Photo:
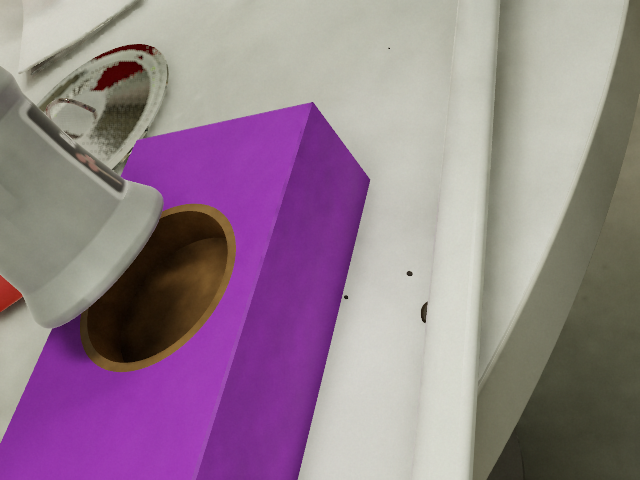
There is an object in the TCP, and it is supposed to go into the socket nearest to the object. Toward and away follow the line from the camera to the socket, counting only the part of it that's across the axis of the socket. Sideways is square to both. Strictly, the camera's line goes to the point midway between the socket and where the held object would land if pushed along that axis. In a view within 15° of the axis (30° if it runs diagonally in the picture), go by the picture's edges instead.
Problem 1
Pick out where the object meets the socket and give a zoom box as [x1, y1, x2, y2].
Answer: [20, 90, 350, 420]
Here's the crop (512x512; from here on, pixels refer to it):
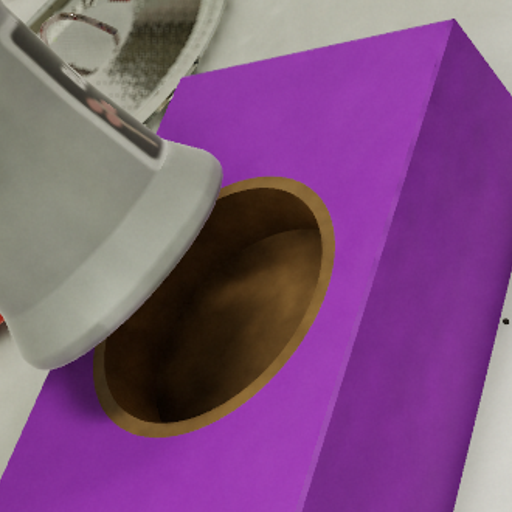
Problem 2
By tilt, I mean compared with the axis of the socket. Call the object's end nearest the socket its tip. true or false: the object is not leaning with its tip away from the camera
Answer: true
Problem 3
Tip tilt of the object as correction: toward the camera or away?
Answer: As correction, the tip should be tilted 18° away from the camera.
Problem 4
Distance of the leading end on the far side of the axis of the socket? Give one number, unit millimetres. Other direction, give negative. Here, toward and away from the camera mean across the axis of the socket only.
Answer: 7.2
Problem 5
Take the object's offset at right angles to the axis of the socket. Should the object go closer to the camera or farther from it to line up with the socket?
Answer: Closer
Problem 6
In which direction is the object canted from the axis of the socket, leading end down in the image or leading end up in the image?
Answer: Down
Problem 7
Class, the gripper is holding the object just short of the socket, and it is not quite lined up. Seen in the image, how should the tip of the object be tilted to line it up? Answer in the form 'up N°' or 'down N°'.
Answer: up 2°
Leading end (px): (130, 263)
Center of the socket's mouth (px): (209, 299)
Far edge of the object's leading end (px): (104, 243)
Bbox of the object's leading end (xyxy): [35, 162, 226, 373]
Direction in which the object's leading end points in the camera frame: [0.64, 0.64, 0.43]
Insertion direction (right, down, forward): [0.48, 0.54, 0.69]
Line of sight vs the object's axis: 75 degrees
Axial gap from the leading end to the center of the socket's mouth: 11.7 mm
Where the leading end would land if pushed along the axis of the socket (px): (176, 299)
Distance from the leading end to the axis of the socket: 7.9 mm
